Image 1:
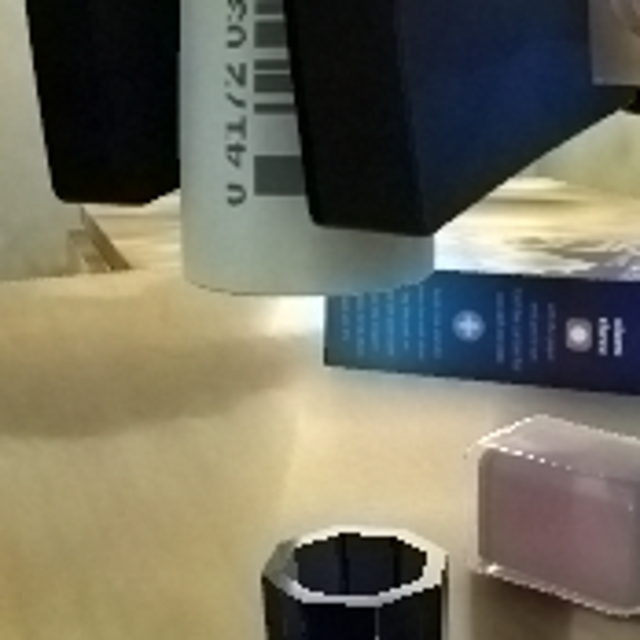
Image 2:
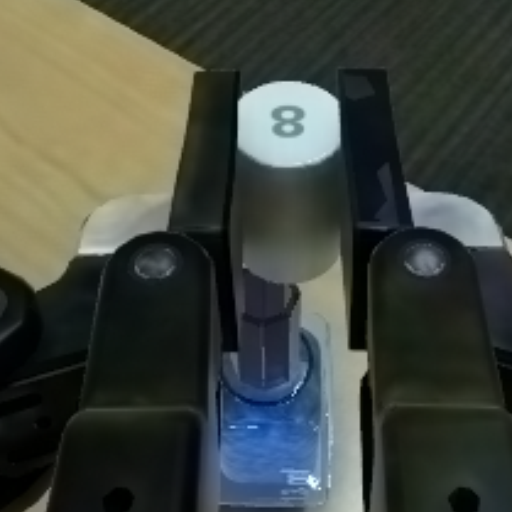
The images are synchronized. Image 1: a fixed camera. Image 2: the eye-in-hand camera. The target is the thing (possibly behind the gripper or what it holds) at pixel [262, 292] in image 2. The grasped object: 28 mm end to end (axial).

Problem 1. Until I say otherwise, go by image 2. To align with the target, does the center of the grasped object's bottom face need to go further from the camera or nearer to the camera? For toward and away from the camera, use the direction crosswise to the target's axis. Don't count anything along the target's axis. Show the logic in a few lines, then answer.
Image 2: bottom at (288, 237), target at (262, 292)
Image 1: bottom at (309, 270), target at (355, 563)
Let g be the gap along the axis, d the offset away from image 2's camera, and s the offset to the right in image 2
s ≈ 4.7 mm
In image 2 it looks 8.4 mm out along the axis: 0.53 g + 0.85 d - 0.02 s = 8.4
In image 1 it looks 20.1 mm out along the axis: 0.9 g - 0.36 d + 0.23 s = 20.1
Solving: g = 20.1 mm, d = -2.5 mm
Final answer: Further
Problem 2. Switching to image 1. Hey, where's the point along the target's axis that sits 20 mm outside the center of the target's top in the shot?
(346, 285)
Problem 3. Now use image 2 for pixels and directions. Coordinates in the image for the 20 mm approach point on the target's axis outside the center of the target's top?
(259, 226)
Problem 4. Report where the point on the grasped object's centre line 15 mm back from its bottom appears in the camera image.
(288, 178)
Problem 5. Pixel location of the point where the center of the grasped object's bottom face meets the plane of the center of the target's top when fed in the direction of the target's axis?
(289, 304)
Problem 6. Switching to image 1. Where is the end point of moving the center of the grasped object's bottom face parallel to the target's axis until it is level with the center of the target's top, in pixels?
(319, 538)
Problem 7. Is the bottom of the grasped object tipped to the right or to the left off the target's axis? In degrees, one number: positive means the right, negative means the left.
0
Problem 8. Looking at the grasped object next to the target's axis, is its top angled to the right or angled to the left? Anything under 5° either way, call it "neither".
neither
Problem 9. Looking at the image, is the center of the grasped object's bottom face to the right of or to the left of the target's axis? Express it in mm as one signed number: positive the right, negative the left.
-2.6
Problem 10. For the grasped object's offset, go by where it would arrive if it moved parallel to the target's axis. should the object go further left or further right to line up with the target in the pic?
further right
